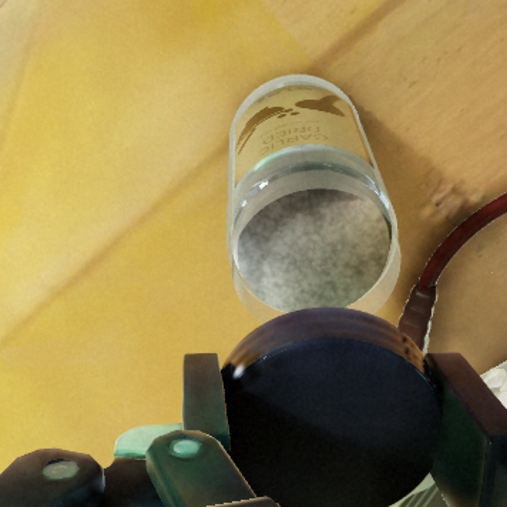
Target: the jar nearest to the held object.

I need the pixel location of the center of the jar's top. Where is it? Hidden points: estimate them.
[312, 250]
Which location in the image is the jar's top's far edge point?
[322, 314]
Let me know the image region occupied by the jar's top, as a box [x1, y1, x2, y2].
[237, 180, 389, 314]
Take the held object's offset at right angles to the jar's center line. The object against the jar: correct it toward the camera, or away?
toward the camera
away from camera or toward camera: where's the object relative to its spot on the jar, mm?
away from camera, 12.4 mm
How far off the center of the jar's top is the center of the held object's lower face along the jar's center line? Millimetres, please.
43.2 mm
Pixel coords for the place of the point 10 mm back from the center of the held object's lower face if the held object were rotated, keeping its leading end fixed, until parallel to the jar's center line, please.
[326, 430]
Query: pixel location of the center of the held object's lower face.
[322, 400]
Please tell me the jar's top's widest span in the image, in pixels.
154
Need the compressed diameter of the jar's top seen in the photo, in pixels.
134
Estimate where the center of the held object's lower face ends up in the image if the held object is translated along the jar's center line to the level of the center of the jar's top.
[307, 296]
